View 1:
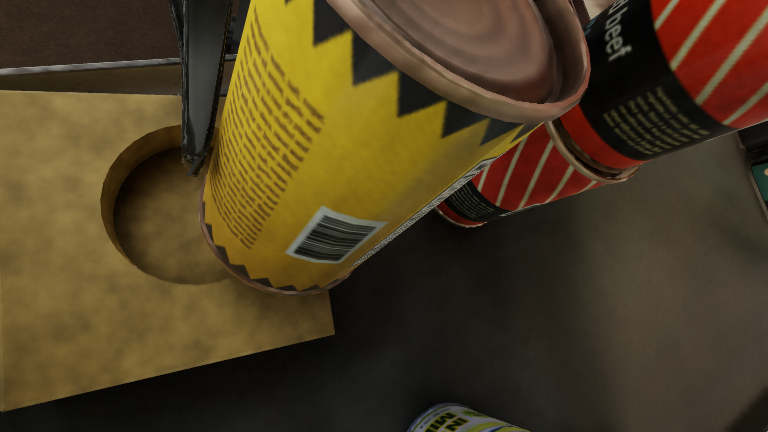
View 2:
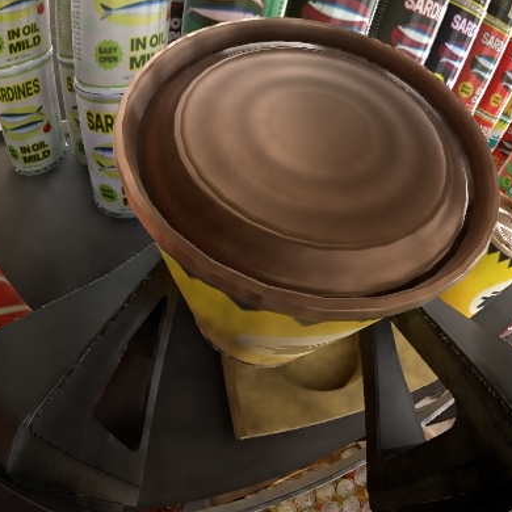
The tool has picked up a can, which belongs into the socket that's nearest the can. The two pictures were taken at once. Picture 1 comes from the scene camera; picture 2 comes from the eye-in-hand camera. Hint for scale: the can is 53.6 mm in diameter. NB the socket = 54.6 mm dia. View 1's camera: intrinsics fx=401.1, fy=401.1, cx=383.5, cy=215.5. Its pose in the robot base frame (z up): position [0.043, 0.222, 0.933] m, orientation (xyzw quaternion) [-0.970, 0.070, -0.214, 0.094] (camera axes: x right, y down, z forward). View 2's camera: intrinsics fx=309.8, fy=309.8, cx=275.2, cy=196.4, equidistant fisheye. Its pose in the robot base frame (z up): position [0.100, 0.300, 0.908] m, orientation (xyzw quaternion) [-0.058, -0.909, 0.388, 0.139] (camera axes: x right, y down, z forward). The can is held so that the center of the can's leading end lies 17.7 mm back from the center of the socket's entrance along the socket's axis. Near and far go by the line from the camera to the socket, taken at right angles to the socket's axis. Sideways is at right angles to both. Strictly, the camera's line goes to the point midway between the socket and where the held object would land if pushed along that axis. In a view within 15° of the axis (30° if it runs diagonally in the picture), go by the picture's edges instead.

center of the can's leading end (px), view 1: x=291, y=213
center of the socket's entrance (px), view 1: x=199, y=201
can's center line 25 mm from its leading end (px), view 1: x=317, y=173
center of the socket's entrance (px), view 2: x=320, y=329
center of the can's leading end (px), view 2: x=264, y=295
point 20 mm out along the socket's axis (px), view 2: x=337, y=308
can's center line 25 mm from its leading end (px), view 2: x=272, y=272
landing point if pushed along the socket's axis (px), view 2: x=256, y=315
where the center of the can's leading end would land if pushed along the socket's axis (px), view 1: x=281, y=224
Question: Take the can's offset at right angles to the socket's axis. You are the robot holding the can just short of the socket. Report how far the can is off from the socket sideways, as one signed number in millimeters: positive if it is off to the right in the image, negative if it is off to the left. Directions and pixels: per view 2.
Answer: -26.0 mm
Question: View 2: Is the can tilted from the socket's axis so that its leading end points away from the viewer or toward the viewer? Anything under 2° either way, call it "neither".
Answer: away
